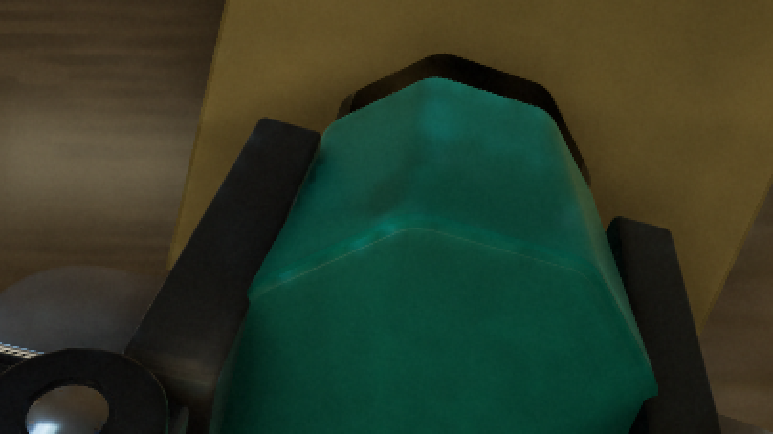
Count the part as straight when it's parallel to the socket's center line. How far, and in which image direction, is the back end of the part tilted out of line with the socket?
4° to the right
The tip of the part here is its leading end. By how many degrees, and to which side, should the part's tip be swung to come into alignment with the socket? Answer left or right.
4 degrees, right
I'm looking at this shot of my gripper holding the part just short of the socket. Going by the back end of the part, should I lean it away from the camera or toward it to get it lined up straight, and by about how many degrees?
Toward the camera, 5°
